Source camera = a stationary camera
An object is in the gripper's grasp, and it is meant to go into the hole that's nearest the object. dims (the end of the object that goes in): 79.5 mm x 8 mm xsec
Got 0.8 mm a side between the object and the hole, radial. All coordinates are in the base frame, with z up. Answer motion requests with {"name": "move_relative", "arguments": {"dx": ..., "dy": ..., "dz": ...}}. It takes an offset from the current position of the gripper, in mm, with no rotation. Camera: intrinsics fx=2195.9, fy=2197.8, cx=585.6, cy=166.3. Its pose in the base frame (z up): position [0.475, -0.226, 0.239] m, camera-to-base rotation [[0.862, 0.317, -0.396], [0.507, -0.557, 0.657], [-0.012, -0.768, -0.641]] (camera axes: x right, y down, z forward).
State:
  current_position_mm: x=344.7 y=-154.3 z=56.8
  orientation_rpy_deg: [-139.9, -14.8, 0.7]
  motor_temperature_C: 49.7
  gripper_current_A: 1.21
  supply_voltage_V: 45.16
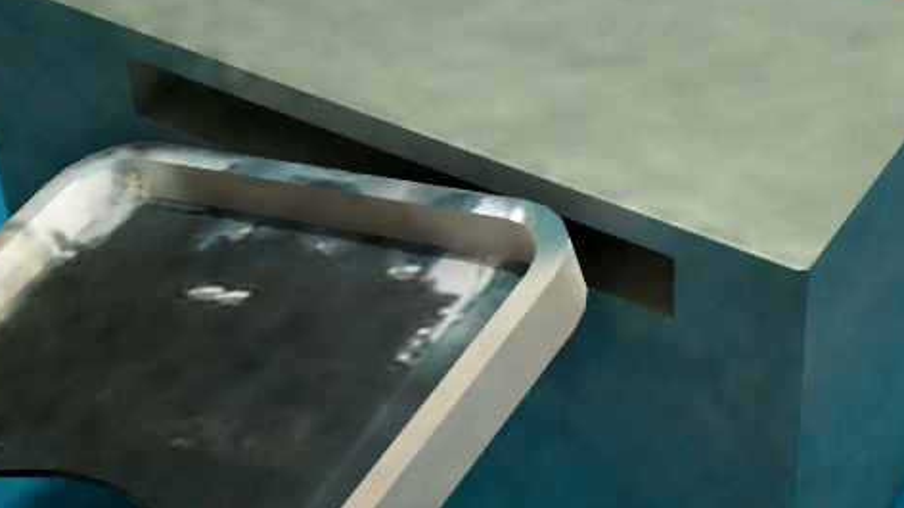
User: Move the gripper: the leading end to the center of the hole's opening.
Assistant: {"name": "move_relative", "arguments": {"dx": 3.7, "dy": 4.2, "dz": 0.8}}
